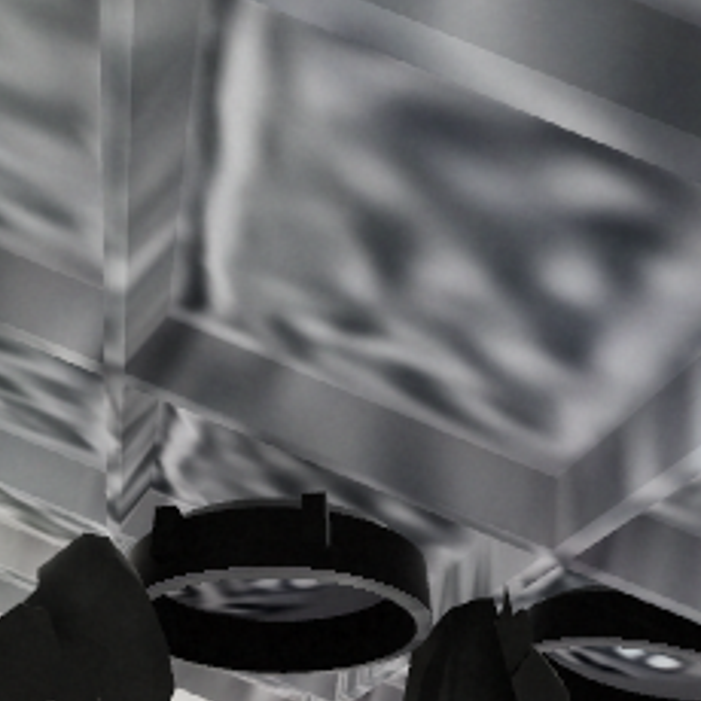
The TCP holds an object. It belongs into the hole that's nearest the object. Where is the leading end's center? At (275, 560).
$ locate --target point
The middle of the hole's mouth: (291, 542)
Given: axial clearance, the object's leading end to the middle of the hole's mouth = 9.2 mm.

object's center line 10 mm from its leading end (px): (274, 620)
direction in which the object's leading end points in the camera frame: [0.02, -0.86, 0.51]
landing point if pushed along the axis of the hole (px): (294, 513)
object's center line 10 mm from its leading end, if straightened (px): (254, 616)
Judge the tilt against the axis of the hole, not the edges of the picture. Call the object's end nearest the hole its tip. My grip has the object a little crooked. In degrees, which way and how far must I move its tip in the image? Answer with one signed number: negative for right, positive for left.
-18°
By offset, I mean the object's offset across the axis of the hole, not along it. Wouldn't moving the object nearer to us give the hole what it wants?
No
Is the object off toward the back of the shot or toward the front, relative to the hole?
Toward the front
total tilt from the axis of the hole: 18 degrees
